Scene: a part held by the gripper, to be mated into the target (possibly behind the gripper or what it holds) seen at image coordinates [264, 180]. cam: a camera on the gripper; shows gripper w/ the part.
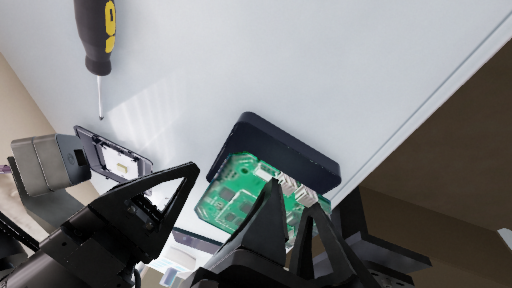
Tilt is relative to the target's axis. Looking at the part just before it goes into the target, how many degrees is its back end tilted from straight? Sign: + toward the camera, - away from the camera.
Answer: +11°
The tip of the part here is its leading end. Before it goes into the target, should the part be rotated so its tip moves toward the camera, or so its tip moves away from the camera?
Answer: It should be rotated so its tip moves toward the camera.
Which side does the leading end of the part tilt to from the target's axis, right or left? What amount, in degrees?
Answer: Left, 4°
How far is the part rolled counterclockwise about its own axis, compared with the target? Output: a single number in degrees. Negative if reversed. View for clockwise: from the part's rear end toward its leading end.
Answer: -1
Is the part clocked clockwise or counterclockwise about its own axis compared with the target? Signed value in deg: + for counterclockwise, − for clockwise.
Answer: -1
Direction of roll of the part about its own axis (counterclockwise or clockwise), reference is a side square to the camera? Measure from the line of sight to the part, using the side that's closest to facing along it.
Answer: Clockwise
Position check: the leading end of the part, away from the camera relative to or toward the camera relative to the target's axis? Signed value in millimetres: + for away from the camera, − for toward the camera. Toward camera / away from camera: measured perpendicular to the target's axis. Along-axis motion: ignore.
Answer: 7.4
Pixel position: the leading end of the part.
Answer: (257, 210)
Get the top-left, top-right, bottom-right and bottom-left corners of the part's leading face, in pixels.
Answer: (235, 144), (339, 206), (272, 254), (190, 213)
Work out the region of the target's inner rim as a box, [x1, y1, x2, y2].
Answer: [204, 118, 344, 219]
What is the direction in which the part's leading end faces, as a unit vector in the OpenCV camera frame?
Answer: [0.15, -0.50, 0.85]
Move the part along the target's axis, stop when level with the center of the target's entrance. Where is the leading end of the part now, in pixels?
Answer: (264, 184)
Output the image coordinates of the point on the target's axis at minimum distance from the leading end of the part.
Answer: (257, 205)
